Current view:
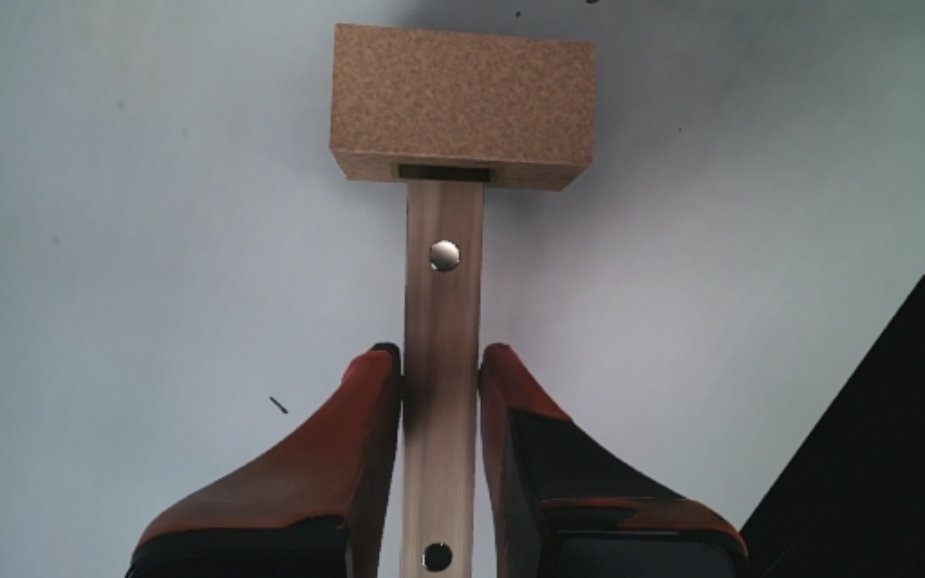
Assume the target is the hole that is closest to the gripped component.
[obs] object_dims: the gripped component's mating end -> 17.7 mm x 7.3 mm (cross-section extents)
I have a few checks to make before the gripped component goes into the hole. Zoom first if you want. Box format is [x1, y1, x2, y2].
[280, 90, 640, 450]
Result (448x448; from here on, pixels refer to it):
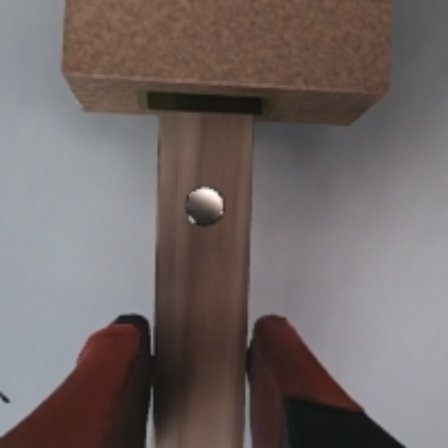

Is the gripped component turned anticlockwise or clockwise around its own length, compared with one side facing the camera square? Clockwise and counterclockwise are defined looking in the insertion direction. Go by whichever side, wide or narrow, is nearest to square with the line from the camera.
Clockwise

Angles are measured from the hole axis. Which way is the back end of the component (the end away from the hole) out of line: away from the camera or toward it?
Away from the camera

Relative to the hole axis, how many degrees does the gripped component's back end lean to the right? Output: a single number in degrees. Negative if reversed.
0

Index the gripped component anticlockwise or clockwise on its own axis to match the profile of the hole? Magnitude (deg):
Anticlockwise, 6°

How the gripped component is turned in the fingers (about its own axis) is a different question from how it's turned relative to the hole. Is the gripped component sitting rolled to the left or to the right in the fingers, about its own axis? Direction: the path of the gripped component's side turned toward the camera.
Right

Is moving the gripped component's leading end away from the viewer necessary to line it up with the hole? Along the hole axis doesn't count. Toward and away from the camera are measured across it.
No

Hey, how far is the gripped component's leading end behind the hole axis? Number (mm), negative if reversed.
3

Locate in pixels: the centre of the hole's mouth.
[206, 103]

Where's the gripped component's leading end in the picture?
[205, 113]

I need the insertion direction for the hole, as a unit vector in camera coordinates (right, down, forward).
[0.03, -1.00, 0.05]

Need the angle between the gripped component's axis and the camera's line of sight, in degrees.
83°

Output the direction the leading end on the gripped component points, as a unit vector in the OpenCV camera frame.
[0.03, -1.00, -0.08]

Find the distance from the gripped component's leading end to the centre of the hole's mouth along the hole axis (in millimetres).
1 mm

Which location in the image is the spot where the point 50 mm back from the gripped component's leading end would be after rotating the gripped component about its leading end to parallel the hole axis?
[196, 376]

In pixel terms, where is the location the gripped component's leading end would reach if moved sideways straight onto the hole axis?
[206, 108]

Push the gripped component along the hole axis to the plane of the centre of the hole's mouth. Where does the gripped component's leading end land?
[205, 108]
